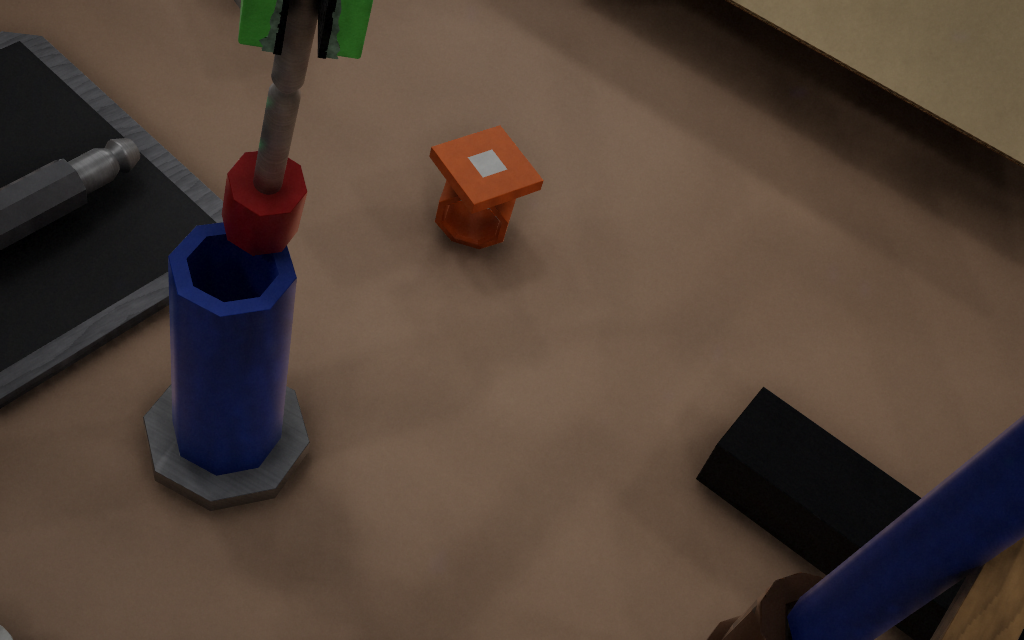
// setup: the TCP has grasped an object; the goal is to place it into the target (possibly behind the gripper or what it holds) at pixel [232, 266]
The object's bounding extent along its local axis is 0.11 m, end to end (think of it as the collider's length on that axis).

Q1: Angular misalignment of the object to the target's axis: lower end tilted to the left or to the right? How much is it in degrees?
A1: 3.4° left

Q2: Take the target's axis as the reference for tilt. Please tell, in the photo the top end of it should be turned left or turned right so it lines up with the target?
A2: left

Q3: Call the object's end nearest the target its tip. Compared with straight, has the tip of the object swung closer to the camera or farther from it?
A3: farther

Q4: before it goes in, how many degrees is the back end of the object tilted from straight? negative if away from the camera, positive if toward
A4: +12.1°

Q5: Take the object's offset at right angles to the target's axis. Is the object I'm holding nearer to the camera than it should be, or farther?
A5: It's farther than it should be.
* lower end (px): (259, 223)
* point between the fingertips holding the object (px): (301, 9)
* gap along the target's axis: 5.0 mm
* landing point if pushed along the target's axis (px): (258, 235)
